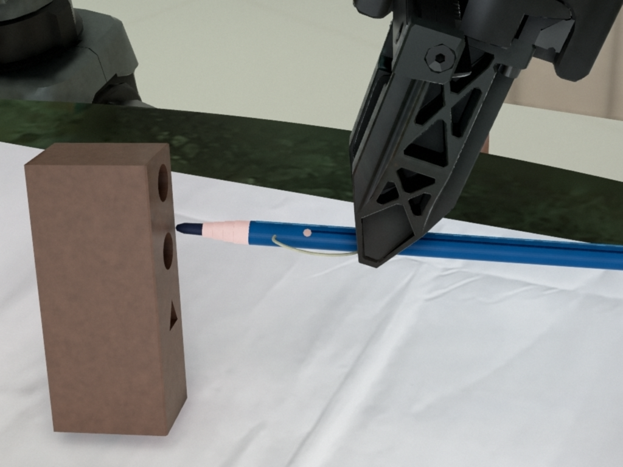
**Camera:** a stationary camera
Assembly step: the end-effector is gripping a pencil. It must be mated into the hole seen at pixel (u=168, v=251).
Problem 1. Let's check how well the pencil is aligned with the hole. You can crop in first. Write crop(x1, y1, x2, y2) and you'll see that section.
crop(140, 140, 290, 290)
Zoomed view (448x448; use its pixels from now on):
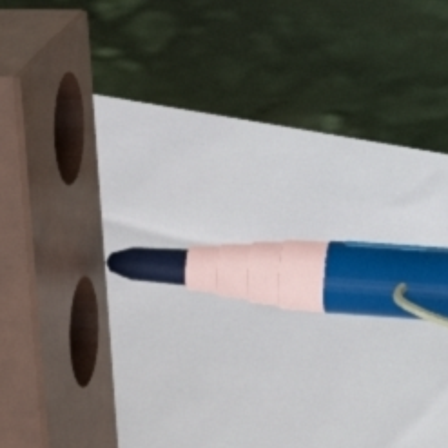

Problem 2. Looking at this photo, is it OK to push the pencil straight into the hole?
No. Tilt the pencil's tail end 3 deg up in the image and 5 deg towards the camera, pivoting on its leading end. Shift the pencil 7 mm down in the image and 4 mm towards the camera. Then guide it straight in.
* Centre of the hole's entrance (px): (84,331)
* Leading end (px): (106,261)
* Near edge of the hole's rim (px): (69,332)
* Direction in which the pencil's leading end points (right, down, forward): [-1.00, -0.07, 0.05]
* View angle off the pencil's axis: 81 deg
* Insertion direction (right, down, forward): [-0.99, -0.01, 0.14]
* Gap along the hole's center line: 1 mm
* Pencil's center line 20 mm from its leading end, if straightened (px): (310,264)
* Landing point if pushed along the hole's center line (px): (95,261)
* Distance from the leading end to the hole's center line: 8 mm
